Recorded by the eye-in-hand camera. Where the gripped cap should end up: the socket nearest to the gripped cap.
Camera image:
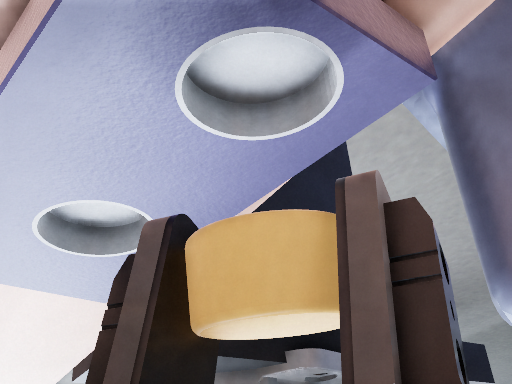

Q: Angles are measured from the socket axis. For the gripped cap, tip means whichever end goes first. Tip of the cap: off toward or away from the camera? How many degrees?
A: Toward, 10°

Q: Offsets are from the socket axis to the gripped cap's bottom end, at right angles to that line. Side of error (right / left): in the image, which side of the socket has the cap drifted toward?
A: Left

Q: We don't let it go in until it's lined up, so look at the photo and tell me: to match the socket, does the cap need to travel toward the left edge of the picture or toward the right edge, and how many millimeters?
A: Toward the right edge, 1 mm
